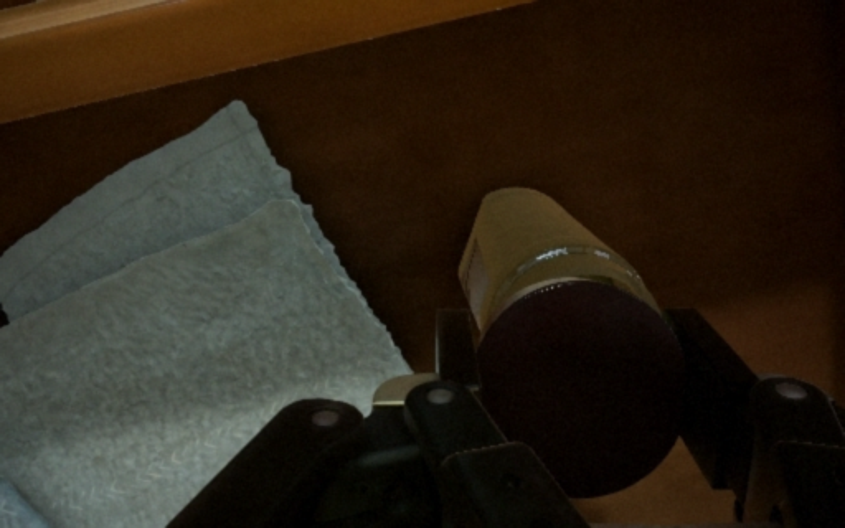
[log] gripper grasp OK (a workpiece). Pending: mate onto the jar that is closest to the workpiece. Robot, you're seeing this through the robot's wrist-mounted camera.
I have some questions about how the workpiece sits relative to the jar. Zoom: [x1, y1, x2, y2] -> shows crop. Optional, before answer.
[390, 158, 760, 528]
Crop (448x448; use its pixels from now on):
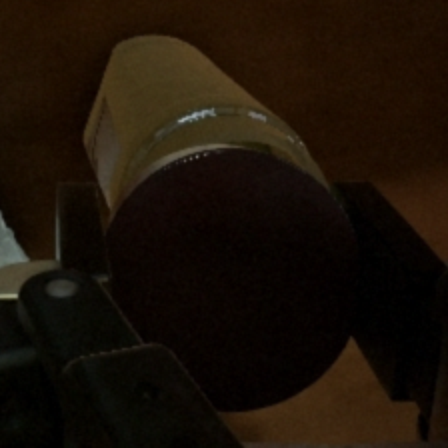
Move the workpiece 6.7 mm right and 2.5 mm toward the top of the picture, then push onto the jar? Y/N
No. Tilt the workpiece's rear end 4.2° right and 15.1° toward the bottom of the picture, pivoting on its leading end. Then make that move, and push it straight on.
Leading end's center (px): (217, 268)
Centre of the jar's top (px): (235, 226)
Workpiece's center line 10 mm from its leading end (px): (228, 279)
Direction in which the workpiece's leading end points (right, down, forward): [0.01, -0.02, 1.00]
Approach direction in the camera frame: [-0.07, -0.28, 0.96]
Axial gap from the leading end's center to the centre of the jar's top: 12.9 mm
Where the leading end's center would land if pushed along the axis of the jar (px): (200, 239)
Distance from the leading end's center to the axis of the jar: 7.2 mm
